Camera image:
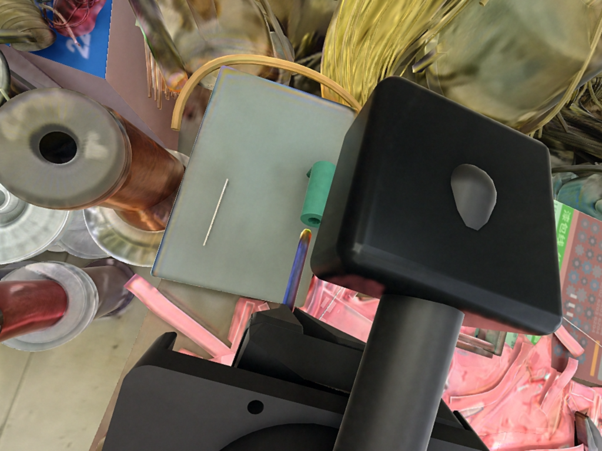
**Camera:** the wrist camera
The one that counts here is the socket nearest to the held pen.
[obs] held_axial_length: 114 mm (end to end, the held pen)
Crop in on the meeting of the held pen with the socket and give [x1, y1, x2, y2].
[260, 190, 360, 290]
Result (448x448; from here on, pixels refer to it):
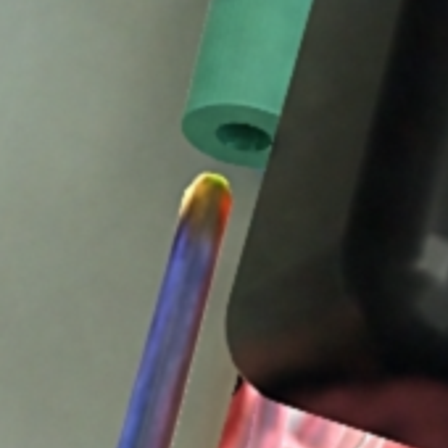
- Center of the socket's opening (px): (243, 137)
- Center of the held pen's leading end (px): (213, 179)
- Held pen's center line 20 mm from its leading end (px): (185, 285)
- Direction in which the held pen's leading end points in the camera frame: [0.24, -0.89, 0.38]
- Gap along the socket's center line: 7 mm
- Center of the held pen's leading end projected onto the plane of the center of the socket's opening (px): (221, 143)
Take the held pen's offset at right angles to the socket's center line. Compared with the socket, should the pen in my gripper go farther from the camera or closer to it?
It should go closer to the camera.
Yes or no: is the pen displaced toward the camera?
No
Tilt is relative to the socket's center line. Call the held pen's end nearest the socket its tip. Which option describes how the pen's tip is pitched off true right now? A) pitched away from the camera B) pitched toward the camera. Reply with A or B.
B
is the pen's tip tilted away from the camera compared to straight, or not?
no
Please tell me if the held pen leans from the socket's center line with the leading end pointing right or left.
Right
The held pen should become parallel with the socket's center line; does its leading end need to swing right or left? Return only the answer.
Left
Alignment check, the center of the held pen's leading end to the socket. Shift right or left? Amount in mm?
4 mm right
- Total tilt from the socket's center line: 5 degrees
